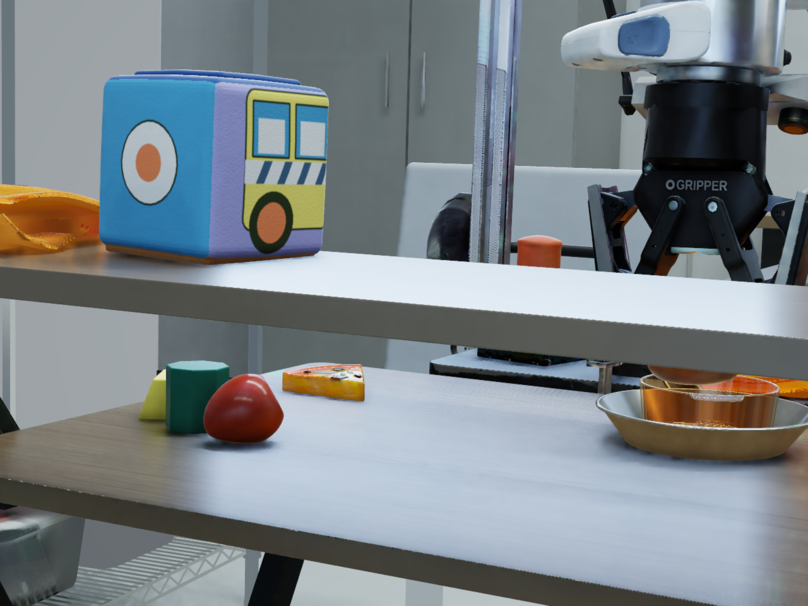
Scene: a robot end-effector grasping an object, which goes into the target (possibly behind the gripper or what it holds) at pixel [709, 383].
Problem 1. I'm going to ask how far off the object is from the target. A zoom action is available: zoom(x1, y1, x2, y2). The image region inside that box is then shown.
zoom(528, 260, 808, 540)
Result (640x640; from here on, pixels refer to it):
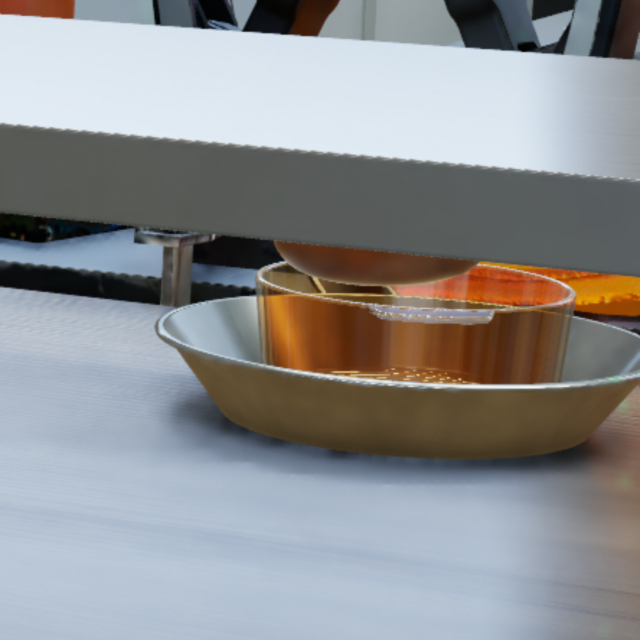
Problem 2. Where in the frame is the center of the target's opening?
(414,282)
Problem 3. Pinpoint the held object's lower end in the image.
(378,266)
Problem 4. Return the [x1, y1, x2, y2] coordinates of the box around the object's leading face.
[289, 242, 467, 291]
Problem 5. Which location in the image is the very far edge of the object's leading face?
(379,242)
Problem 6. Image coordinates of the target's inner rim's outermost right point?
(570,291)
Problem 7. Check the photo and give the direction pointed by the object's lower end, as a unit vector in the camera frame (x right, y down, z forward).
[0.02, 0.97, 0.23]
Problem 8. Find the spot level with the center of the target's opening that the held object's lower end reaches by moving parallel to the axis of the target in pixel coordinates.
(377,284)
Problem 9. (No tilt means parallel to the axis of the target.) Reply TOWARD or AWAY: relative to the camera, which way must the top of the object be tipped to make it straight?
AWAY
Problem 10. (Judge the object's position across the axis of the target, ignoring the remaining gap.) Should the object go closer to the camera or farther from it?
Farther
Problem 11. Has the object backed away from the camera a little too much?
No
